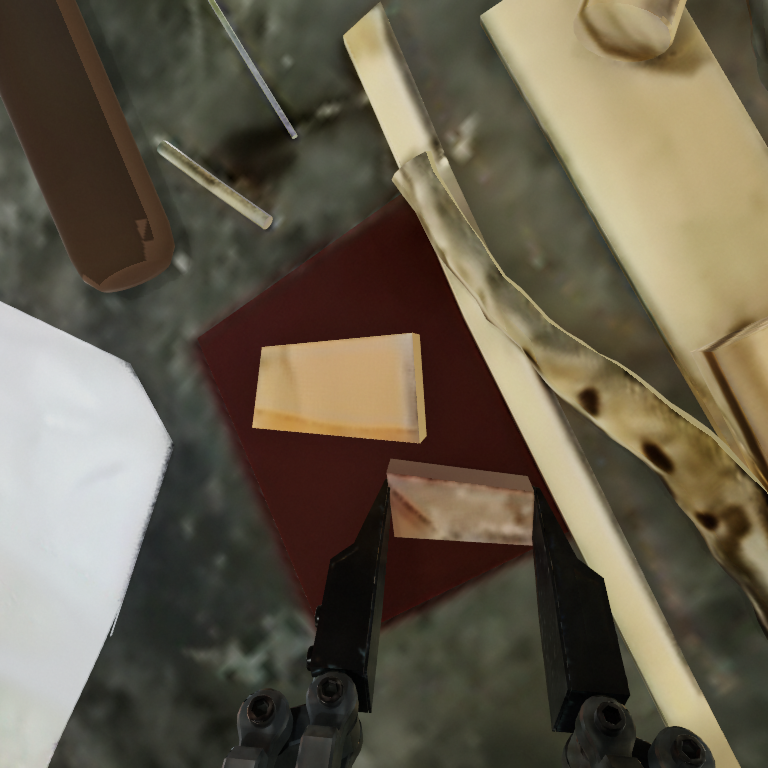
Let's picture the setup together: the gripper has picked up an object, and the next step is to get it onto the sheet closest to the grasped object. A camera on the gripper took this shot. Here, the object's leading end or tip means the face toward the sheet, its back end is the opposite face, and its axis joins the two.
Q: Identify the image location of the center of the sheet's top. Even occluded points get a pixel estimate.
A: [366, 427]

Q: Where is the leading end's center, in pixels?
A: [459, 492]

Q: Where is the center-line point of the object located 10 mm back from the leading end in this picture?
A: [460, 504]

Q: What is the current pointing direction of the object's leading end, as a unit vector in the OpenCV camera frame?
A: [0.11, -0.17, 0.98]

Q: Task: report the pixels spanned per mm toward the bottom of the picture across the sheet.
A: 3.0

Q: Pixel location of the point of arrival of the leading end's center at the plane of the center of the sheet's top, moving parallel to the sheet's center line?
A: [461, 485]

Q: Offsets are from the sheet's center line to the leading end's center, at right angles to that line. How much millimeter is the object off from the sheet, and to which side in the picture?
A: 30.9 mm to the right

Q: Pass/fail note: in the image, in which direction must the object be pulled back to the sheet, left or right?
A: Left

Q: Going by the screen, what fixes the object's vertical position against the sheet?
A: Bring it higher

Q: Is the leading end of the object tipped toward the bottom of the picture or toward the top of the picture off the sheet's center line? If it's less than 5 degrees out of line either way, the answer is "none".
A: up

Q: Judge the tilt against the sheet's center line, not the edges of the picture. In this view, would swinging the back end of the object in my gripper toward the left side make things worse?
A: No

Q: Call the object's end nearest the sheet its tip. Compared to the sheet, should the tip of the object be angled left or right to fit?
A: Right.
